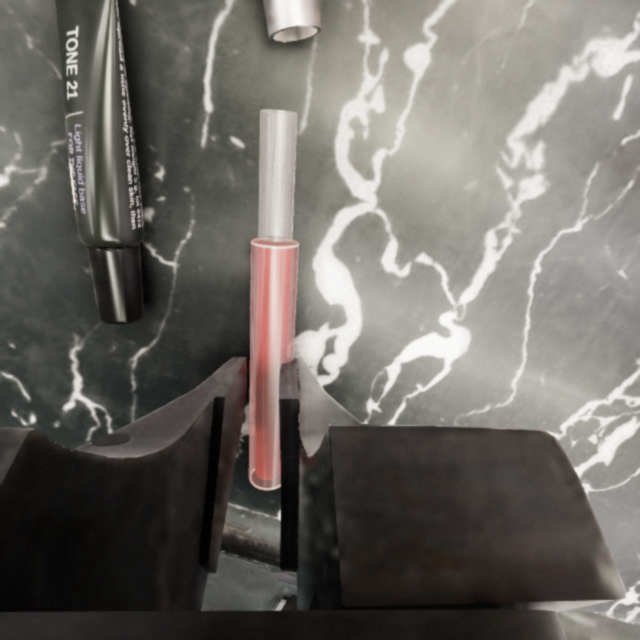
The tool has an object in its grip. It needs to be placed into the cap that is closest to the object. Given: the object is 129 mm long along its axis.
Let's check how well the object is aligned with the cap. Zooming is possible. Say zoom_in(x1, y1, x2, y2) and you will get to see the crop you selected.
zoom_in(60, 0, 360, 300)
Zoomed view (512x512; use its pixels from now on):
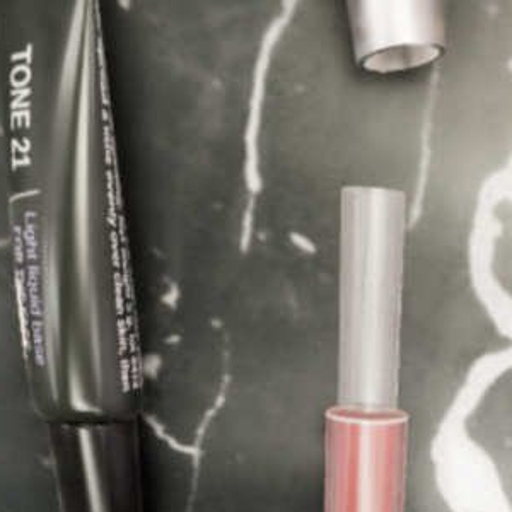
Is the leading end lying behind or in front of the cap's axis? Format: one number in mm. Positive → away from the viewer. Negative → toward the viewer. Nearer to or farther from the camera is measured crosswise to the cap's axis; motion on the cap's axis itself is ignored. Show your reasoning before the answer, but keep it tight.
Leading end at (373, 191), cap at (401, 58)
Gap along the axis ≈ 17.4 mm
Pushed straight in, it lands at (353, 69)
Its miss has a component of 2.8 px away from the viewer
Scale that way ≈ 1.8 px/mm
Offset = 2.8 / 1.8 = 1.6 mm
Final answer: 1.6
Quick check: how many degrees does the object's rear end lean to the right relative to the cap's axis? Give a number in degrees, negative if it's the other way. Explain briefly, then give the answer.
Leading end at (373, 191)
50 mm back along its center line: (364, 481)
If it were straight, that would be at (420, 479)
The difference has a component of 55.5 px to the left
At about 5.23 px/mm, that's 55.5 / 5.23 = 10.6 mm
Its rear end leans asin(10.6 / 50) = 12° that way, so its leading end points to the right
Final answer: -12
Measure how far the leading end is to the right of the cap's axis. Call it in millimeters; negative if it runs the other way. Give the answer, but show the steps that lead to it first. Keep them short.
Leading end at (373, 191), cap at (401, 58)
Gap along the axis ≈ 17.4 mm
Pushed straight in, it lands at (353, 69)
Its miss has a component of 48.9 px to the left
Scale that way ≈ 6.41 px/mm
Offset = 48.9 / 6.41 = 7.6 mm
Final answer: -7.6
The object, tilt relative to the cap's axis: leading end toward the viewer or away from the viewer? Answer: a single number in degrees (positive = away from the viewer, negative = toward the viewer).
0
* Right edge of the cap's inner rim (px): (439, 52)
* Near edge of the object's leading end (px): (372, 187)
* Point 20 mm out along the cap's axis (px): (421, 200)
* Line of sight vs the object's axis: 84 deg
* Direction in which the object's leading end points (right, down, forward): [0.07, -0.93, -0.35]
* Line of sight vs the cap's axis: 77 deg
